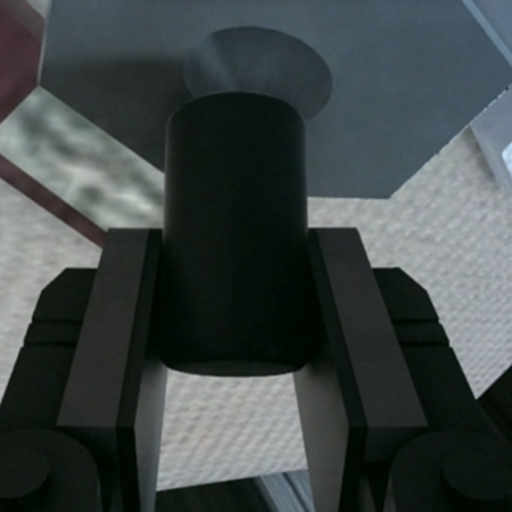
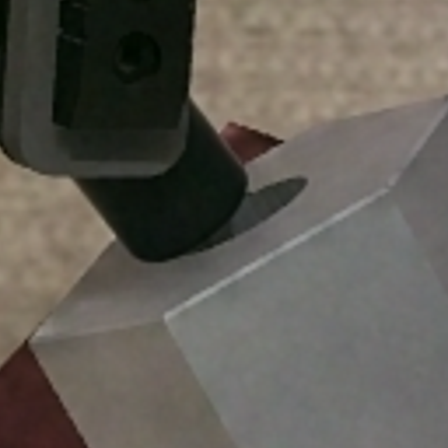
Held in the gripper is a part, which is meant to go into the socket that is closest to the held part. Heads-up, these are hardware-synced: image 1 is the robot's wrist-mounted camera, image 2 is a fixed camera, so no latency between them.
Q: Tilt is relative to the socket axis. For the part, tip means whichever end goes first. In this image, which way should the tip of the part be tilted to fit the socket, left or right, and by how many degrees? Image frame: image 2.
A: Left, 7.2 degrees
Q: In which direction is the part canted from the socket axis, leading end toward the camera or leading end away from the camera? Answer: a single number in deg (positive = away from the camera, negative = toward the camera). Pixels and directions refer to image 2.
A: +12.2
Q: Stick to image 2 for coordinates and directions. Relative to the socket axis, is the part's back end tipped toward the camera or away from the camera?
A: Toward
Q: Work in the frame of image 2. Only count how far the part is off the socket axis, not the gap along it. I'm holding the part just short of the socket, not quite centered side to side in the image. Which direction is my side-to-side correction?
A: Rightward.
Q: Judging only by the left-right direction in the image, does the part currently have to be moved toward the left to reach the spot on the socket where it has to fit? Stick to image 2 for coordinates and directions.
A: No
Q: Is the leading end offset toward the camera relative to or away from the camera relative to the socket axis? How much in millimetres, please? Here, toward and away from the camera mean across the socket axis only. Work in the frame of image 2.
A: Away, 0.3 mm
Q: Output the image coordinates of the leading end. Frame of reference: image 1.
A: [236, 119]
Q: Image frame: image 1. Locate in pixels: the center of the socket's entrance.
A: [256, 81]
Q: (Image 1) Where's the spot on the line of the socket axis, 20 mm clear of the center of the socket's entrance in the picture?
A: [229, 222]
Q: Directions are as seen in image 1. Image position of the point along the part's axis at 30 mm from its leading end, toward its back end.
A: [233, 355]
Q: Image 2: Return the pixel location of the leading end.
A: [194, 219]
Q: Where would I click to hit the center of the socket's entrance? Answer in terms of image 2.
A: [241, 216]
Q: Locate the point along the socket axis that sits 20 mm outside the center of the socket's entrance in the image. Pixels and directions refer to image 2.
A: [161, 75]
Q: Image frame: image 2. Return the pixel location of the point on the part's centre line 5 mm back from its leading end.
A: [170, 189]
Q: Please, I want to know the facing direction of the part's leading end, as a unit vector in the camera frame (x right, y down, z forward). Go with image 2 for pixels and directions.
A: [0.59, 0.75, 0.30]
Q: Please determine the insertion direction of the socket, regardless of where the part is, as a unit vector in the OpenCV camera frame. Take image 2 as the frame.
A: [0.50, 0.86, 0.11]
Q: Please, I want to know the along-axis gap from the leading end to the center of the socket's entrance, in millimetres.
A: 2.4 mm
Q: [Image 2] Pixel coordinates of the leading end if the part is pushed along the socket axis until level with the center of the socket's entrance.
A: [203, 236]
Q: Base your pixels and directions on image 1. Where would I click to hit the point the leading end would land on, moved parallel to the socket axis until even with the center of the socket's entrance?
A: [239, 104]
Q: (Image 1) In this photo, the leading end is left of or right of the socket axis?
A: Left
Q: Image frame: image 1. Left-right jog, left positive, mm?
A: -1.6 mm
